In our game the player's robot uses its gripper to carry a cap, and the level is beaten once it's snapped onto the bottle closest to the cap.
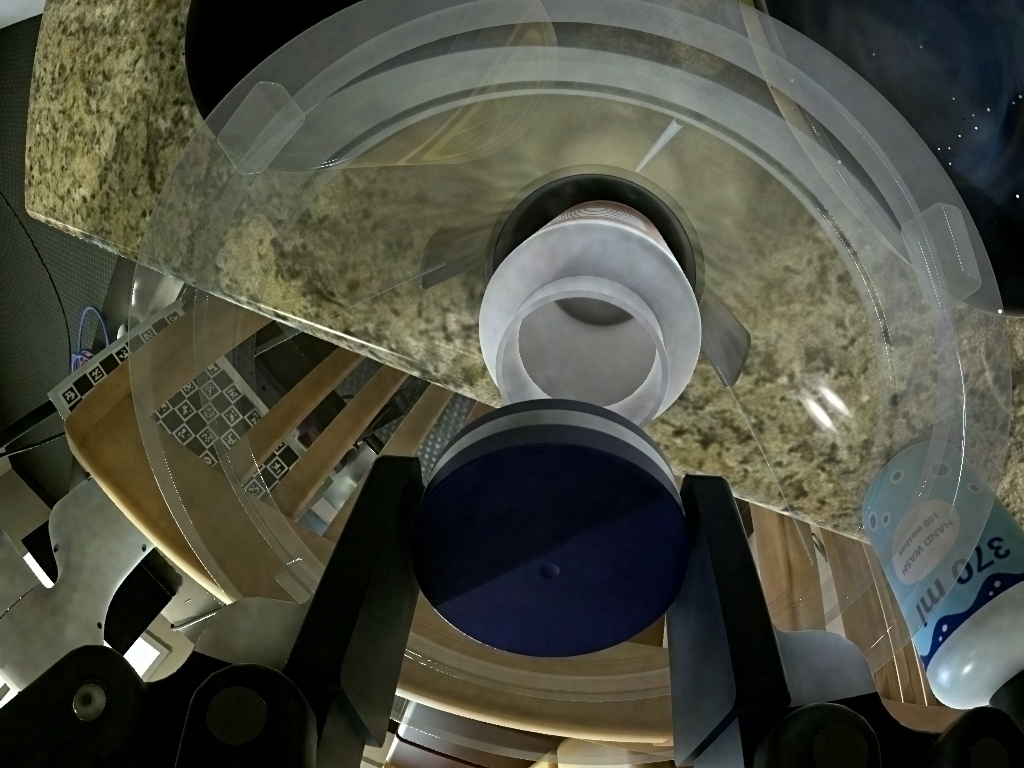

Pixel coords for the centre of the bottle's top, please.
[580, 375]
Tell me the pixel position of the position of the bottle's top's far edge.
[565, 448]
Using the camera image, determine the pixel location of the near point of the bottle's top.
[597, 291]
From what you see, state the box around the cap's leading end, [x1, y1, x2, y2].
[426, 397, 677, 604]
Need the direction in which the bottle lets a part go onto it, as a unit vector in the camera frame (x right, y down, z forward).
[0.21, -0.42, 0.88]
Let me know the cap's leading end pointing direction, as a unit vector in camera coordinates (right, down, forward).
[0.09, -0.33, 0.94]
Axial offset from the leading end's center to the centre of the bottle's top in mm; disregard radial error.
21 mm
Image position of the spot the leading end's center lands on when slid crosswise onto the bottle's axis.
[567, 438]
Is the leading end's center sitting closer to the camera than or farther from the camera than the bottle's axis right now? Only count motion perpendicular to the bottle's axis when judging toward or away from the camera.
farther
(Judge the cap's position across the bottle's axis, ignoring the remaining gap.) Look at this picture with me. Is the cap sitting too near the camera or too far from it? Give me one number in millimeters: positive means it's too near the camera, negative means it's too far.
-15 mm
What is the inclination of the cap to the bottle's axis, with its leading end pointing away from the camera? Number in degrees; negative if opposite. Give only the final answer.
7
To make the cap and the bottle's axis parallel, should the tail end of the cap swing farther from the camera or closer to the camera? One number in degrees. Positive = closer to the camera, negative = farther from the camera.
-7
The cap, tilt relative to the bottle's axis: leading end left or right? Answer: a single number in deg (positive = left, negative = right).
6
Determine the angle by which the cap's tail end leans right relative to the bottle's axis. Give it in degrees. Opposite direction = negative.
6
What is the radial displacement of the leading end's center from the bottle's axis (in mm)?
15
